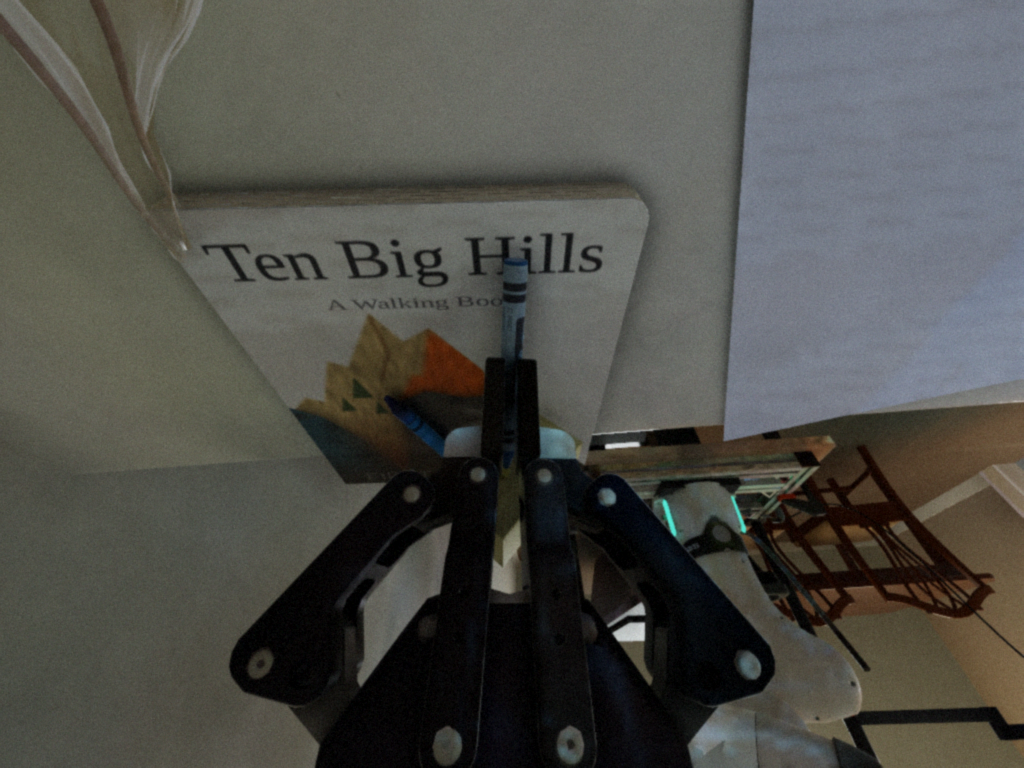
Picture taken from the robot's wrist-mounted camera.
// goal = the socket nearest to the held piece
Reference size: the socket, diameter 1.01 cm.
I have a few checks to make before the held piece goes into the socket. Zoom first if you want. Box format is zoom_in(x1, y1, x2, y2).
zoom_in(460, 400, 560, 500)
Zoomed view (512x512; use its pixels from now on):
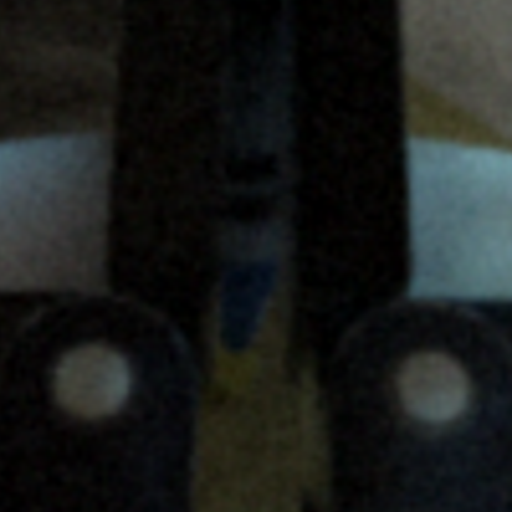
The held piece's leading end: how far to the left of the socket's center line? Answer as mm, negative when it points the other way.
-3
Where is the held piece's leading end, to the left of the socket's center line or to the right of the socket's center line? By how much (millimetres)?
3 mm right
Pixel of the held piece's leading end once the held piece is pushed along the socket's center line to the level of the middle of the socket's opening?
x=236, y=363
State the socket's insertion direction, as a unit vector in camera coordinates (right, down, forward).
[-0.02, 0.67, 0.74]
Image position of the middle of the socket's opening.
x=199, y=358
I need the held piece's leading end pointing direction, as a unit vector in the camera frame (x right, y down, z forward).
[-0.04, 0.87, 0.49]
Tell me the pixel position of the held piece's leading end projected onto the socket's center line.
x=198, y=342
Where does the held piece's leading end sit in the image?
x=237, y=347
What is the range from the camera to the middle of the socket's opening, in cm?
17.3 cm
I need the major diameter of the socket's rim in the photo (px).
112
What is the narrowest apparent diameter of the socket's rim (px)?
100
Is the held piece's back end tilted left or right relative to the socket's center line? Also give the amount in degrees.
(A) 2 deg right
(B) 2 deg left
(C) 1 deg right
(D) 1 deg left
A
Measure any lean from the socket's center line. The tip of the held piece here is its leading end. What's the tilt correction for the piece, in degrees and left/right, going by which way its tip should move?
2° right
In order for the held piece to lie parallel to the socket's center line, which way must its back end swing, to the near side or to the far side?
Near side
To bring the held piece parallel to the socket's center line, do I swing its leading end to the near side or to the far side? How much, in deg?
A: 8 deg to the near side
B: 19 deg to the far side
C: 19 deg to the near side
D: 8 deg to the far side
B
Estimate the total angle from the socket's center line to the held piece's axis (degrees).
19
